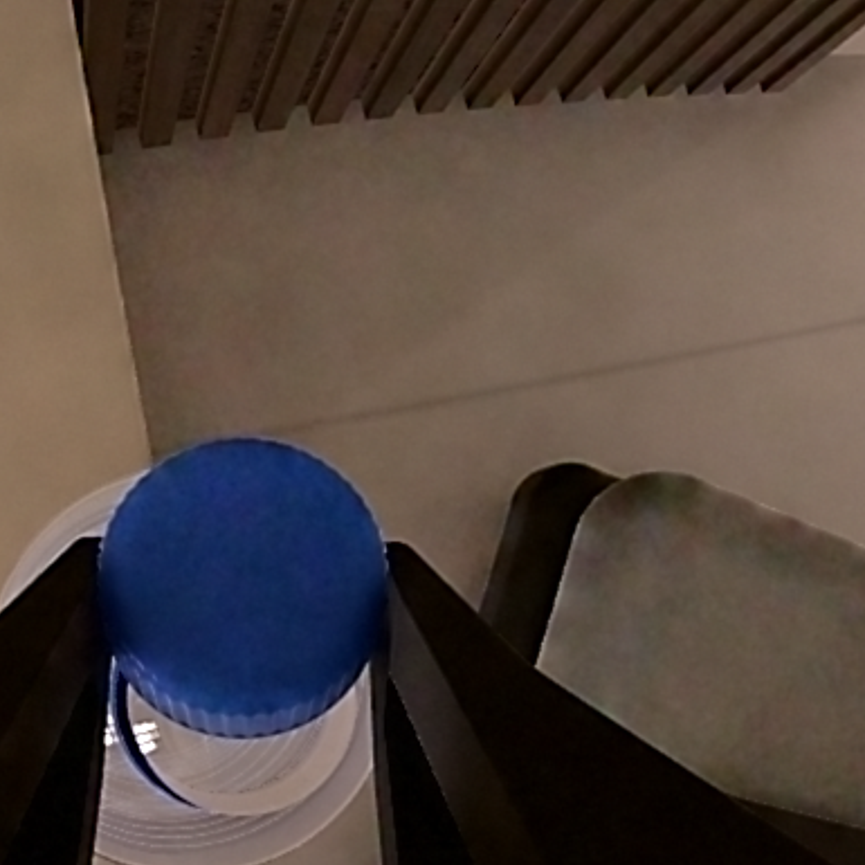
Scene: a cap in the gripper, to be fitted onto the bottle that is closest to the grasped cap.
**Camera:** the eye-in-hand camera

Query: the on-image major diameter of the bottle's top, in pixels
226

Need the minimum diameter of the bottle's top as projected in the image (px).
218

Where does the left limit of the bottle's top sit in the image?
(132, 706)

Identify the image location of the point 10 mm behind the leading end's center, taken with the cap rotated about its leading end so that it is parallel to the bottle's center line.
(258, 604)

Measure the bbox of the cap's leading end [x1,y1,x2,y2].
[103, 475, 378, 739]

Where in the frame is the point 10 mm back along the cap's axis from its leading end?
(242, 576)

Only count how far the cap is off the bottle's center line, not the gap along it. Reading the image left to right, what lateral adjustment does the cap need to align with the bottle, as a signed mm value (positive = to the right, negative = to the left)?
+2 mm

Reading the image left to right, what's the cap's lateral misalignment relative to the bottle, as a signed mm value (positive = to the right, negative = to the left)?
-2 mm

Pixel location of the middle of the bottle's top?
(246, 705)

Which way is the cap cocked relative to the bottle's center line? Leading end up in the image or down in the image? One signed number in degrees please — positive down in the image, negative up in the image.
16

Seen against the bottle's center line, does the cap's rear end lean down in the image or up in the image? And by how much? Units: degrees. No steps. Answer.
16° up

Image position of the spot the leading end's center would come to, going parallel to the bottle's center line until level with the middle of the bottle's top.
(232, 603)

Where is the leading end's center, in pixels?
(242, 603)

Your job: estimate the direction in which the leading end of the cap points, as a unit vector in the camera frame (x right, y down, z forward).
[0.01, 0.46, 0.89]

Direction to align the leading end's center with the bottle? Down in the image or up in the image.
down

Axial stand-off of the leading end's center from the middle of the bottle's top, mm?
Hard to tell from nearly end-on: probably 2 to 15 mm. A look from the side would settle it.
